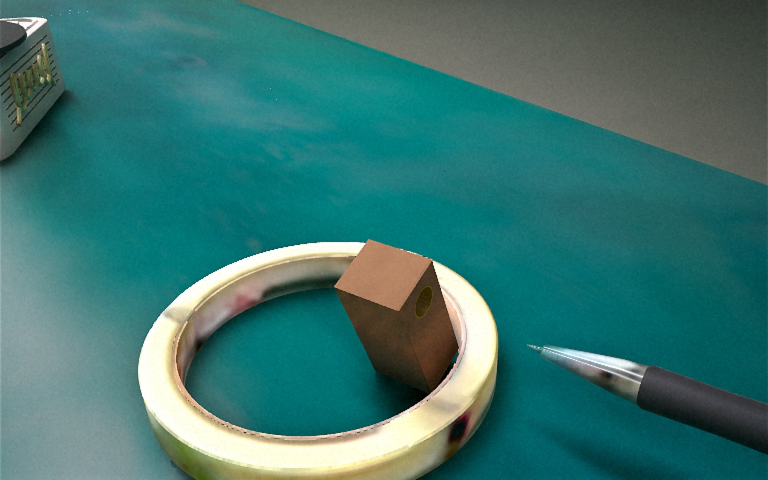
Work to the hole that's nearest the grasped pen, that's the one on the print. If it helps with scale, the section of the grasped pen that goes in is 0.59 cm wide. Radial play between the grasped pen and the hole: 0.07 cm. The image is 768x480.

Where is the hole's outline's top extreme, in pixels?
[429, 287]
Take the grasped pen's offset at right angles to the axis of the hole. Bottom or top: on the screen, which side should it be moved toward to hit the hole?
top
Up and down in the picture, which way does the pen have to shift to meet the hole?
Up
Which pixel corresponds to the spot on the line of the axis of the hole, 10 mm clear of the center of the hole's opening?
[461, 315]
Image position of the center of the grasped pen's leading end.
[527, 345]
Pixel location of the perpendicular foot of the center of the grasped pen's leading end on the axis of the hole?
[518, 336]
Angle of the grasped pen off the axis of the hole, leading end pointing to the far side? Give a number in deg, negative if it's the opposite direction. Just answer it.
1
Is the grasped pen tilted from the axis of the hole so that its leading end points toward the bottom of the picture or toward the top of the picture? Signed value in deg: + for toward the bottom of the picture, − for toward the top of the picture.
1
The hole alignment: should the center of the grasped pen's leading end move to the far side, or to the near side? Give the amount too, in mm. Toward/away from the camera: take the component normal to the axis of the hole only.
near side, 8.7 mm
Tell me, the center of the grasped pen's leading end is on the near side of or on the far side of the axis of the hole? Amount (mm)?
far side, 8.7 mm
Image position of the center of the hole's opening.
[423, 302]
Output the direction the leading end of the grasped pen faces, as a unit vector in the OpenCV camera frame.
[-0.82, -0.25, 0.51]
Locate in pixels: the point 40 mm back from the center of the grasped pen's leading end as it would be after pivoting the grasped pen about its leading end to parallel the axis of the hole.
[713, 412]
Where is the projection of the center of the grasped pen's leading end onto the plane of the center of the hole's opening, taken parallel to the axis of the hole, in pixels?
[436, 312]
